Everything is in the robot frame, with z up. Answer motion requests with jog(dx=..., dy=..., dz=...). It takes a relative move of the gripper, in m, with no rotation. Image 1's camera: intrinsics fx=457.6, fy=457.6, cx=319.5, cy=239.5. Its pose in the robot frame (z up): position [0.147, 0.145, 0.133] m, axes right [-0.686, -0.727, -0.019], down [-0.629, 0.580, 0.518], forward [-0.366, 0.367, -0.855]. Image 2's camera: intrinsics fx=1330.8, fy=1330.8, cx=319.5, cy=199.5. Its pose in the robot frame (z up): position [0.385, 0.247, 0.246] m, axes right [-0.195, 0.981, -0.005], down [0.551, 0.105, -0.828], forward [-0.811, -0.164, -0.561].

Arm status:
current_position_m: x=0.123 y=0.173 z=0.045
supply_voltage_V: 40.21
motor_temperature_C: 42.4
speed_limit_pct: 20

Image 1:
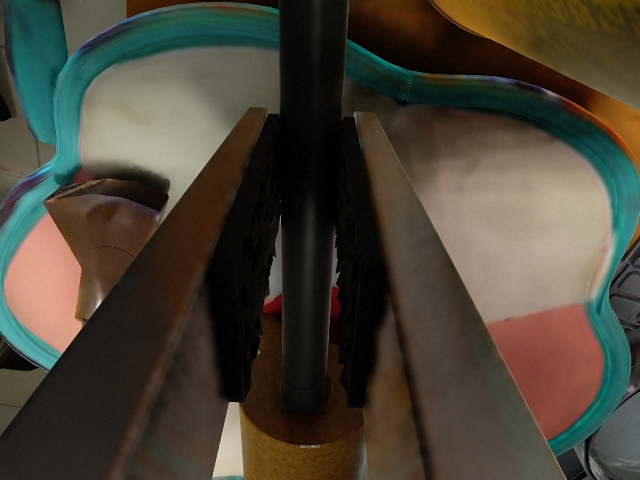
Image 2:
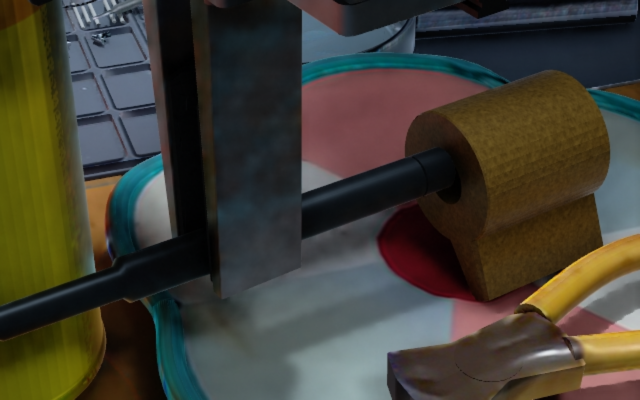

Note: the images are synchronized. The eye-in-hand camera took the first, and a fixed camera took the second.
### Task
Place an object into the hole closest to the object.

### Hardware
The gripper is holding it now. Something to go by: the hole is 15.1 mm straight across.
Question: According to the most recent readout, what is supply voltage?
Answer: 40.21 V
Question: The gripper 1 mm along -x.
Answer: jog(dx=-0.001, dy=0.000, dz=0.000)
